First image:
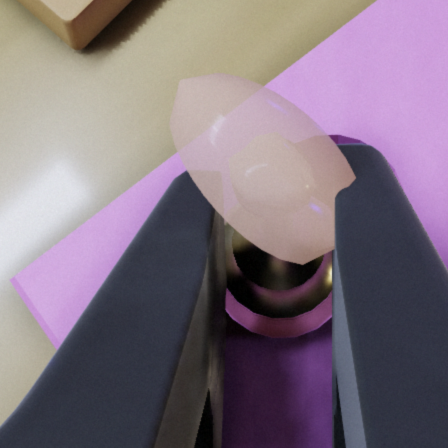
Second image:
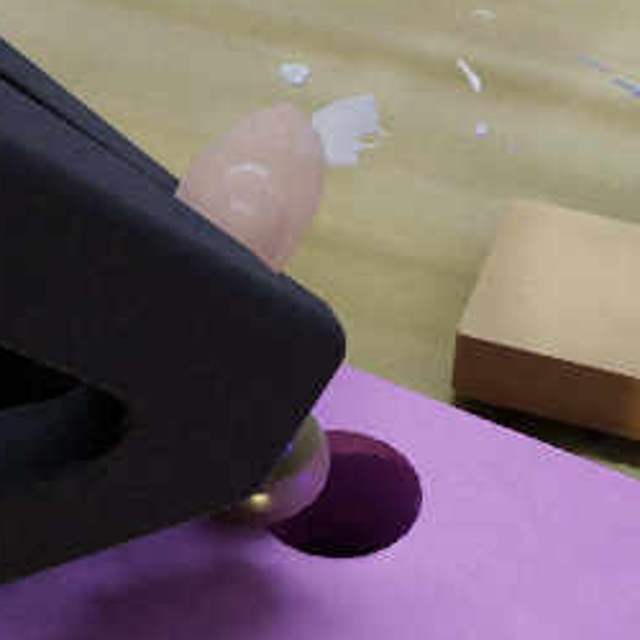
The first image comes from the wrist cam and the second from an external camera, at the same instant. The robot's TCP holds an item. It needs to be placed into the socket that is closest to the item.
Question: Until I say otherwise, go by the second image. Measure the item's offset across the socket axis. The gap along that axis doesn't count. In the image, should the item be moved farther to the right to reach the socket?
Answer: Yes
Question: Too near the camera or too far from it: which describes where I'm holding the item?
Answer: Too far from it.
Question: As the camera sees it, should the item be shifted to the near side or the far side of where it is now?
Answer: the near side
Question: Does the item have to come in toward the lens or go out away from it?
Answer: in
